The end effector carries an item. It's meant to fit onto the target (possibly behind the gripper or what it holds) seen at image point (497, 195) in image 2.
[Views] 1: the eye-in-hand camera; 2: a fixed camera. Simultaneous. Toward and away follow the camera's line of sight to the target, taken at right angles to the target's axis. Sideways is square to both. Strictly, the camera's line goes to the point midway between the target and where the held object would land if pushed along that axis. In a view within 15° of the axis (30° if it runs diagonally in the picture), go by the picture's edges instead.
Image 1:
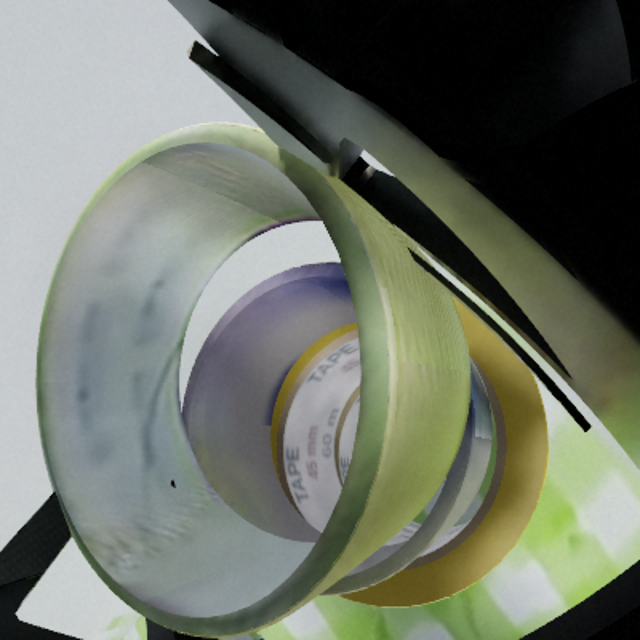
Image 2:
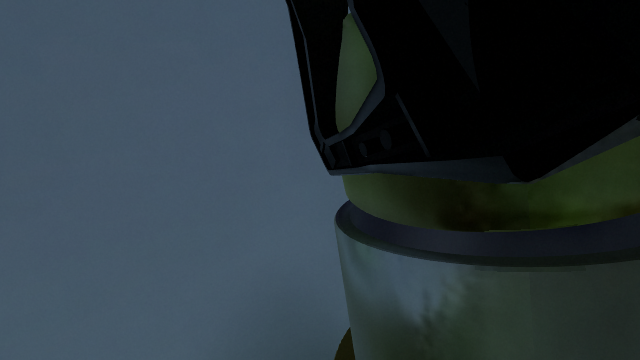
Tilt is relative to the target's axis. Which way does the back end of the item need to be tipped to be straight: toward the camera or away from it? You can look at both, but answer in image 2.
The back end needs to be tipped away from the camera.
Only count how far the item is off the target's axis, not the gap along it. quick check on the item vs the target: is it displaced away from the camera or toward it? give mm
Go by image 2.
away from the camera, 9.9 mm
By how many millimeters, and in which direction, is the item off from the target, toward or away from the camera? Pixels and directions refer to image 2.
9.9 mm away from the camera
